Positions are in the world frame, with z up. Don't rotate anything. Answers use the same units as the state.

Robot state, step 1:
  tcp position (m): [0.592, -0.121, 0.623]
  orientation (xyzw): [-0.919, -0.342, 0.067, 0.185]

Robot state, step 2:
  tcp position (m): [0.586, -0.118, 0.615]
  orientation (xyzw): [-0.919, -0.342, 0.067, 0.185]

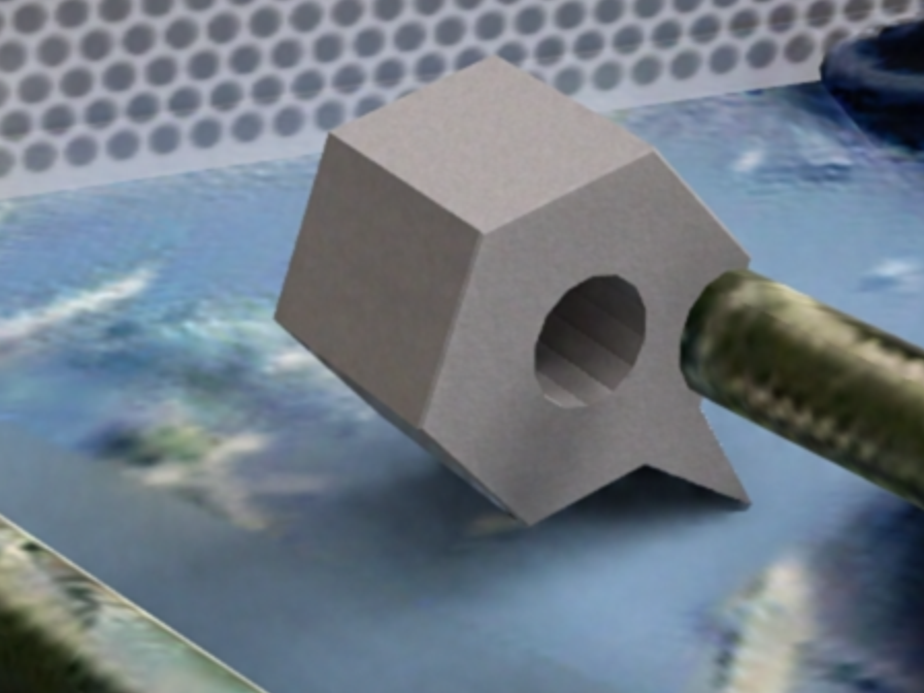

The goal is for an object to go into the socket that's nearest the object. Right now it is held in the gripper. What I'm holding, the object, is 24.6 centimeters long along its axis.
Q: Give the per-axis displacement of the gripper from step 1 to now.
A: [-0.006, 0.003, -0.008]
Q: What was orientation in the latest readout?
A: [-0.919, -0.342, 0.067, 0.185]
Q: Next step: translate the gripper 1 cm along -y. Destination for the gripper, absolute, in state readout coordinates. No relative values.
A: [0.586, -0.128, 0.615]
